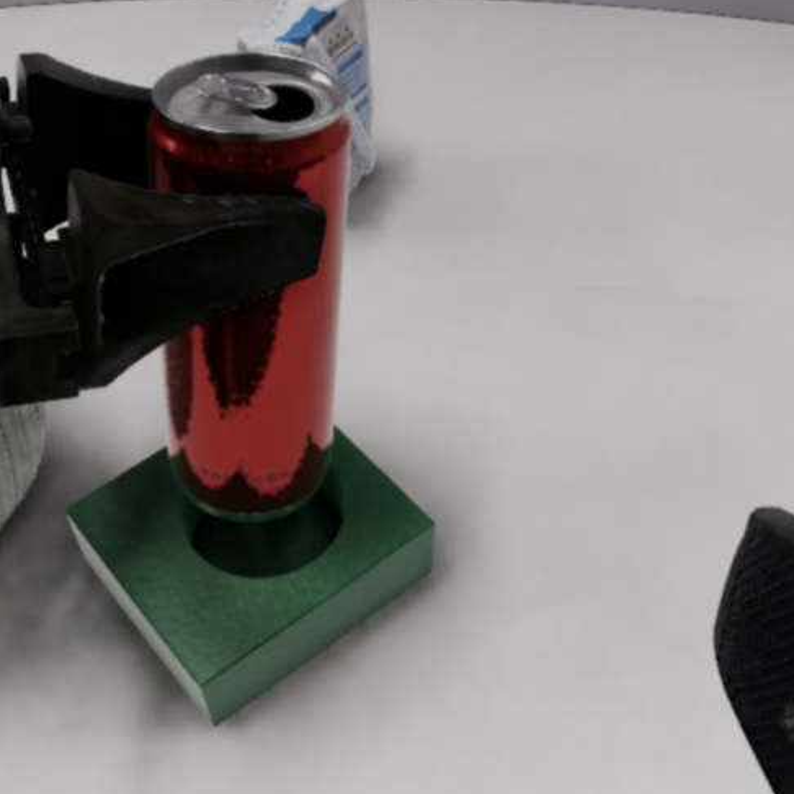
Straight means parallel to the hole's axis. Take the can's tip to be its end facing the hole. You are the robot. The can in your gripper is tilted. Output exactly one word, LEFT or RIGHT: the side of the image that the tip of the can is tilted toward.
LEFT
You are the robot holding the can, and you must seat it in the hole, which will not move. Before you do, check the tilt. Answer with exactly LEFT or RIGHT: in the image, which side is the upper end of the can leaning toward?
RIGHT
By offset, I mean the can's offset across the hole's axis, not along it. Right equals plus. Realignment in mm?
2.2 mm
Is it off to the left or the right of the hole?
left
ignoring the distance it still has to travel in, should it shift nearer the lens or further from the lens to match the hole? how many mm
nearer the lens, 12.8 mm
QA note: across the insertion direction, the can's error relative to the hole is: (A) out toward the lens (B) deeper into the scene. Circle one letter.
B
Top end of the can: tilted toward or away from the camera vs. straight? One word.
away
